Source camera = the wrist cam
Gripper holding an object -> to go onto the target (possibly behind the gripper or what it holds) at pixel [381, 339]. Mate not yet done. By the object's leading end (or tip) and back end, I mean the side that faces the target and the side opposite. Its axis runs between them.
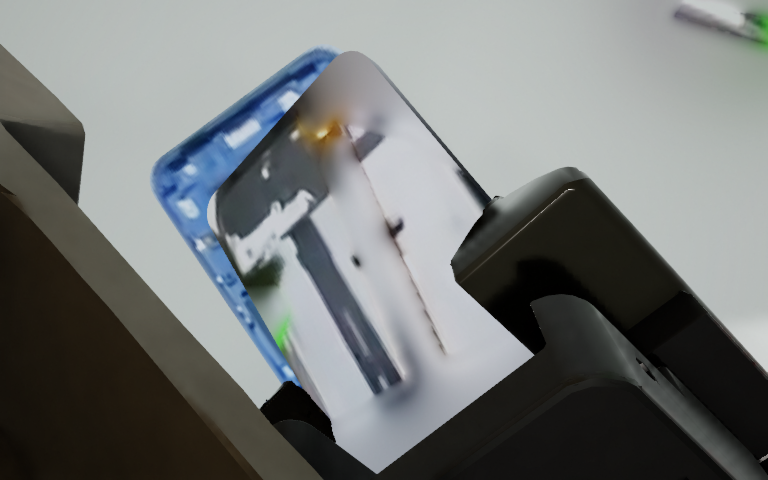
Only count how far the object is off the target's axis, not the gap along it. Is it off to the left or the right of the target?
right
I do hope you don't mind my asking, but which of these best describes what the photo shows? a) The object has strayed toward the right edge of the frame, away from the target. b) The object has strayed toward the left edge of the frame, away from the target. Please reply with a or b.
a
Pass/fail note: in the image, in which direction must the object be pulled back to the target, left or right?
Left
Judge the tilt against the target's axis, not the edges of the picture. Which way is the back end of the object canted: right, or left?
It's canted left.
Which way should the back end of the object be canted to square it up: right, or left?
It should be canted right.
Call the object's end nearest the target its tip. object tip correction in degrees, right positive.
-14
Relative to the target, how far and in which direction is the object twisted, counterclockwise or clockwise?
It's twisted 9° counterclockwise.
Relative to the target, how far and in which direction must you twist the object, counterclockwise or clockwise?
Twist it 9° clockwise.
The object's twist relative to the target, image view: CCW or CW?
CCW
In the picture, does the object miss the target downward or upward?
It misses upward in the picture.
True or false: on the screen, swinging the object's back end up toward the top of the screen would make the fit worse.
True
